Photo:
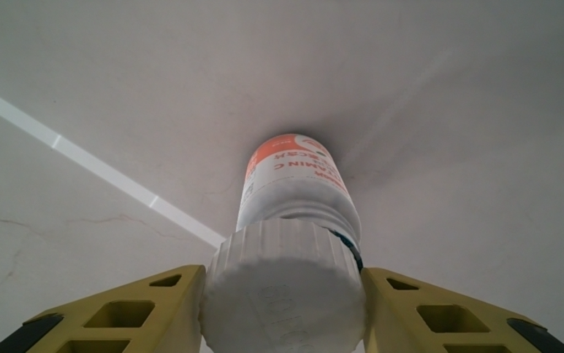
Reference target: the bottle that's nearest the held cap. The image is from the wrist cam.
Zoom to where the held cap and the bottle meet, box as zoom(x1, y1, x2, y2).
zoom(180, 103, 430, 353)
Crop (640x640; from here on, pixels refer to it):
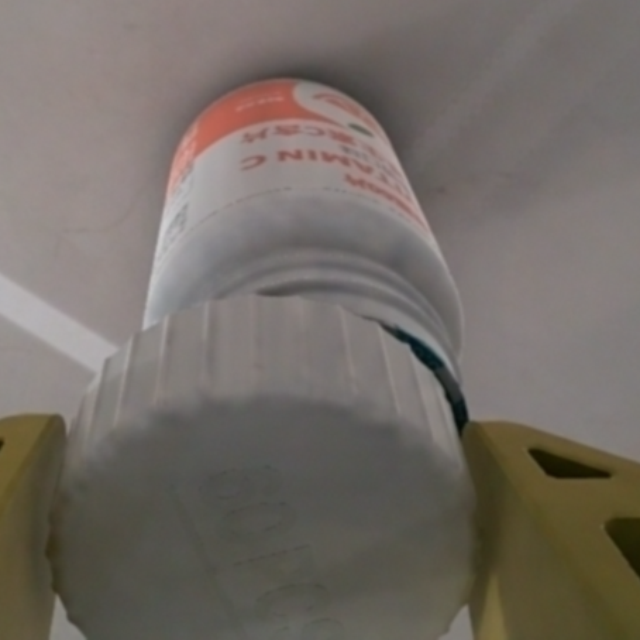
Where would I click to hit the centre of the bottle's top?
(316, 448)
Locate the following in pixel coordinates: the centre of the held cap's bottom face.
(262, 456)
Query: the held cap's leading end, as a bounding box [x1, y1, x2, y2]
[70, 292, 452, 594]
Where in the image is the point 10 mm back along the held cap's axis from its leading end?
(264, 526)
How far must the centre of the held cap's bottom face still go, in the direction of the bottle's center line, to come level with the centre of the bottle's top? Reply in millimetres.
3.3 mm
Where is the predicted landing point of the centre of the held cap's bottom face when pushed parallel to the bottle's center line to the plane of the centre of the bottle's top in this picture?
(261, 437)
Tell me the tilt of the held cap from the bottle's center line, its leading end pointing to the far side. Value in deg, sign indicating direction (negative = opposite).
-1
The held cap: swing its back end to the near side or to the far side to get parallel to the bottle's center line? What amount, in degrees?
Near side, 1°
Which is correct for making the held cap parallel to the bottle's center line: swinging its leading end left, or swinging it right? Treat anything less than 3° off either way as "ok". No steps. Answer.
ok
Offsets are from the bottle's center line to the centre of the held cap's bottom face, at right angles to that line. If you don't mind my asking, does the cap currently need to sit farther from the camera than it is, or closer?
farther
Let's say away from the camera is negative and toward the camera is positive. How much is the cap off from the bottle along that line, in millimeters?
+2.2 mm
